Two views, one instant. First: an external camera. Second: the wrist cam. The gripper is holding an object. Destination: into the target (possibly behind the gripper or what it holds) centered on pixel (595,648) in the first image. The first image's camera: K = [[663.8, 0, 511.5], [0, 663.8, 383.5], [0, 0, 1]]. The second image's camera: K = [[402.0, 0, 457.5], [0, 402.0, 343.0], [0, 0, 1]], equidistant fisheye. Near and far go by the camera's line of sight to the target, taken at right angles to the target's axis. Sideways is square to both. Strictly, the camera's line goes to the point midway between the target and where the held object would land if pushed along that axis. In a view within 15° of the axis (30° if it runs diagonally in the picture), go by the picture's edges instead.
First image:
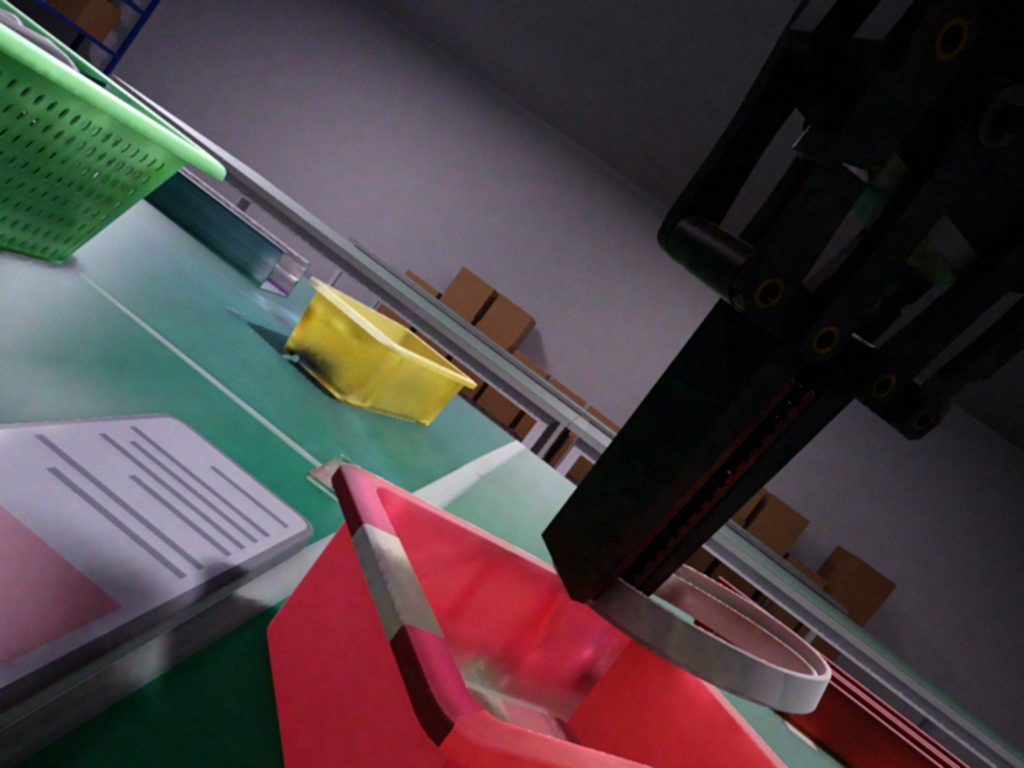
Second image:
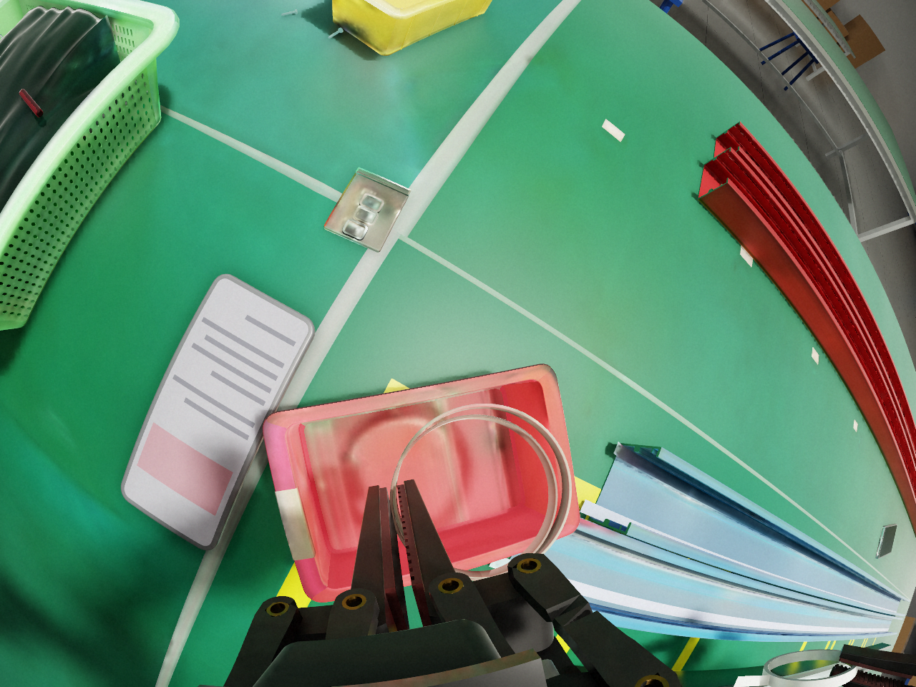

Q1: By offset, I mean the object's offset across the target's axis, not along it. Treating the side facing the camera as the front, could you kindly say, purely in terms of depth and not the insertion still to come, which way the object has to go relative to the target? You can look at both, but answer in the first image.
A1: Toward the front

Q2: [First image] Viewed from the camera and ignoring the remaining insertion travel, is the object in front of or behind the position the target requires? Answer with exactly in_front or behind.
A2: behind

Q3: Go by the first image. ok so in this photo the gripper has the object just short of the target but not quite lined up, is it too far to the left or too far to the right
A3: too far to the right

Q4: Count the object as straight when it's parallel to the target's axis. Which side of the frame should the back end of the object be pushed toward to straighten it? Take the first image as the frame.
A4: Right

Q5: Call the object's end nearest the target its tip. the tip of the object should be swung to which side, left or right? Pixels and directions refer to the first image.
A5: left

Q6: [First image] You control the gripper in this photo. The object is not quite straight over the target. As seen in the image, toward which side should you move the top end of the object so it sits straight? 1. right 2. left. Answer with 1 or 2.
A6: 1
